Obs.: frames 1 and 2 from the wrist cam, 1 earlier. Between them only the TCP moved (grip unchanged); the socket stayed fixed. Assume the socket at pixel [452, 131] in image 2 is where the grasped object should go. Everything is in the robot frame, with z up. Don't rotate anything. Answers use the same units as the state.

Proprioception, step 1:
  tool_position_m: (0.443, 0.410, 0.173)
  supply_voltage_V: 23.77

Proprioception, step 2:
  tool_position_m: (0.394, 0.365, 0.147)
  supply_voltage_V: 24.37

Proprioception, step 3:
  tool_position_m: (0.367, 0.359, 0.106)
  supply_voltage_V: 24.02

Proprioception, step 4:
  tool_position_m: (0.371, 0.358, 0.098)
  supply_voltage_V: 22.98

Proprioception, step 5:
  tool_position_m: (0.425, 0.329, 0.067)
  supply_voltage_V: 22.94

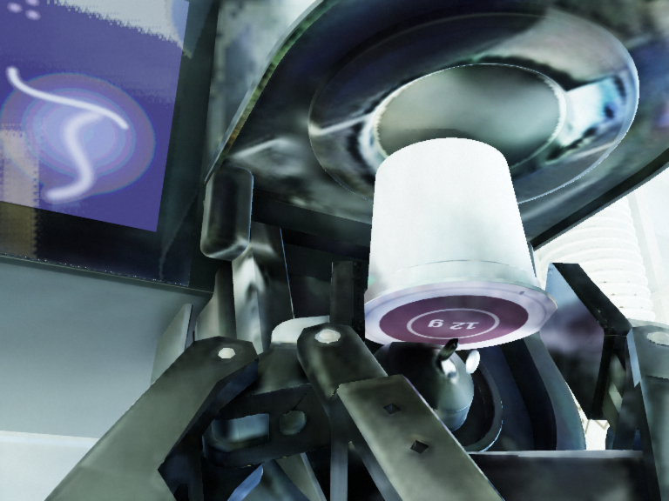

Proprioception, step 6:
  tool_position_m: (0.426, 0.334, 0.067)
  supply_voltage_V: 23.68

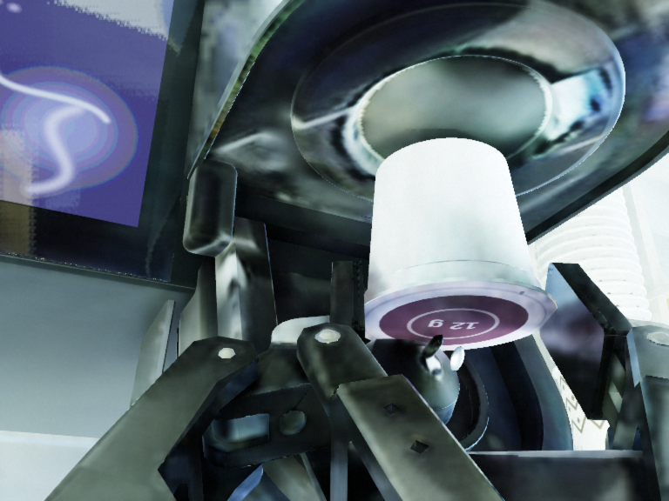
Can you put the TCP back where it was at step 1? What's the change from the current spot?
(0.017, 0.076, 0.106)

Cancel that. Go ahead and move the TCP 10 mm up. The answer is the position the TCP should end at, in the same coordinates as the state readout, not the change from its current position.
(0.426, 0.334, 0.077)

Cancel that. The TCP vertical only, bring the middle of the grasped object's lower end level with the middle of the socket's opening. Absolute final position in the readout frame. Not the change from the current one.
(0.426, 0.334, 0.064)
